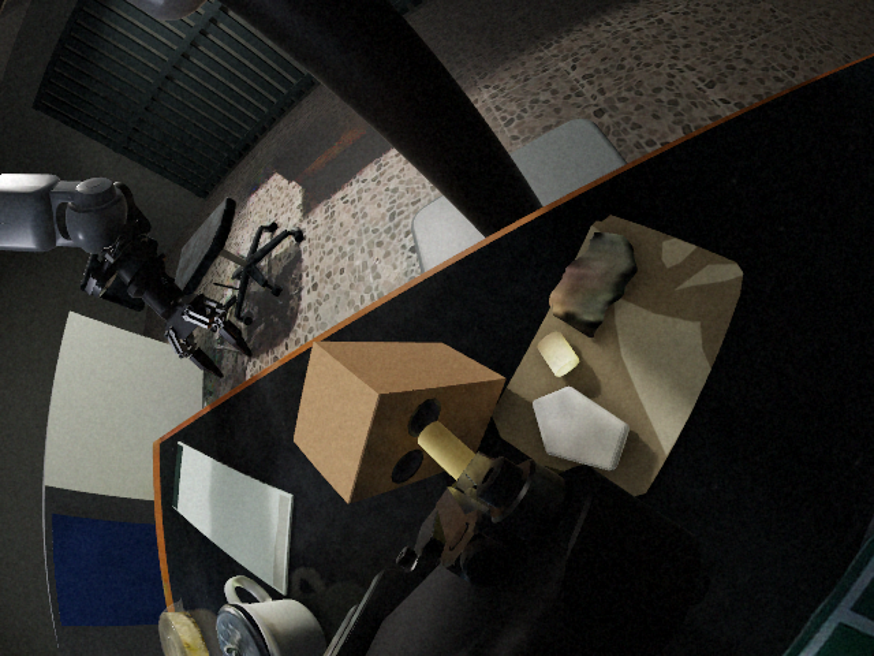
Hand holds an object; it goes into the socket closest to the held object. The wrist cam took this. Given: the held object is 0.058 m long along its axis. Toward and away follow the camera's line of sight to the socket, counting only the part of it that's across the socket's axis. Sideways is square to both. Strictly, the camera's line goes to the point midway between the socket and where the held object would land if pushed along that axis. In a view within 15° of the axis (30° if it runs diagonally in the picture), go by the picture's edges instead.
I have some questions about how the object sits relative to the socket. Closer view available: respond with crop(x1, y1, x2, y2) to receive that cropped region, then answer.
crop(390, 340, 530, 480)
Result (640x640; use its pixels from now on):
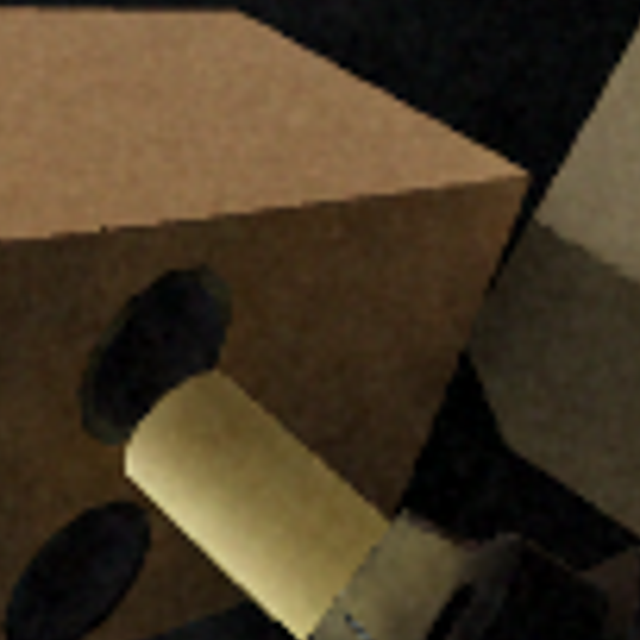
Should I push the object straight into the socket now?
No. Swing the object's tail end 5.9° toward the top of the picture and 4.0° toward the viewer, pivoting on its leading end. Move the object 4.3 mm toward the top of the picture and 3.7 mm toward the viewer. Then push it straight in.
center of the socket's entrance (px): (157, 356)
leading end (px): (178, 426)
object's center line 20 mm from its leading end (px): (317, 555)
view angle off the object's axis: 63.9°
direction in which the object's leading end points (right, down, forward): [-0.66, -0.48, 0.58]
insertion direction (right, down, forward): [-0.70, -0.37, 0.61]
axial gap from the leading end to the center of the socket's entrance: 4.6 mm
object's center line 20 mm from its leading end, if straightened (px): (327, 535)
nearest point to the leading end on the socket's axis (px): (189, 380)
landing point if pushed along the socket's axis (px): (147, 402)
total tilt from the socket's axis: 7.1°
